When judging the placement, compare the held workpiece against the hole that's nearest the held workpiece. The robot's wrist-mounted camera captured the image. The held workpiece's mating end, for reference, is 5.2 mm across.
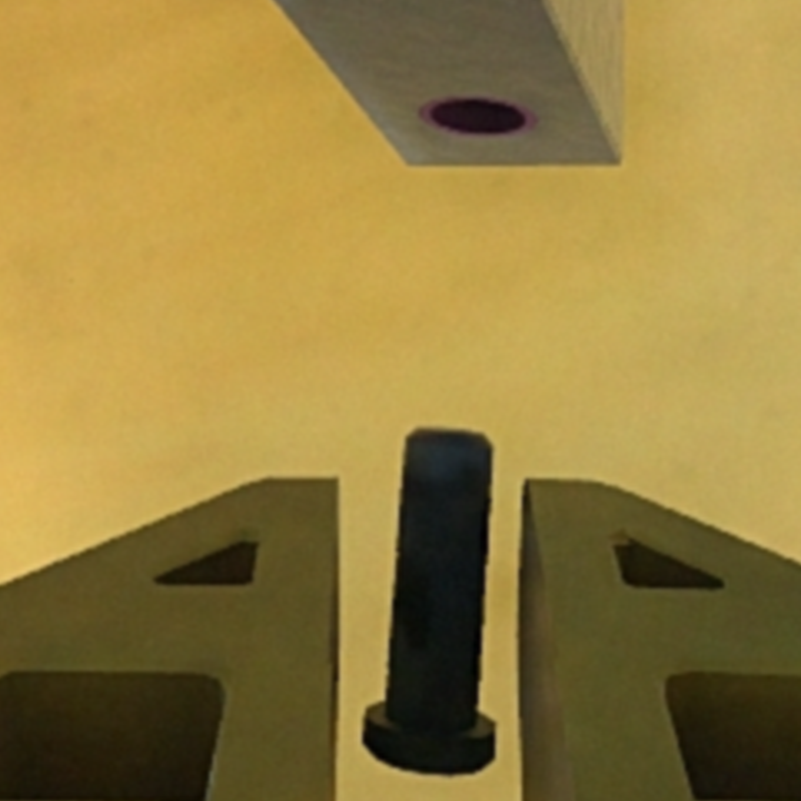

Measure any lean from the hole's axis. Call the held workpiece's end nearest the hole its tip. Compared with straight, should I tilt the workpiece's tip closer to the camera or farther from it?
Farther from the camera.

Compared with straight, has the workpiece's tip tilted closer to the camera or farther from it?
Closer to the camera.

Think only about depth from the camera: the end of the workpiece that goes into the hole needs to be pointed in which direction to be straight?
Away from the camera

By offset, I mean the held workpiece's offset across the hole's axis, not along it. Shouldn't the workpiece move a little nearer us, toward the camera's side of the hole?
No
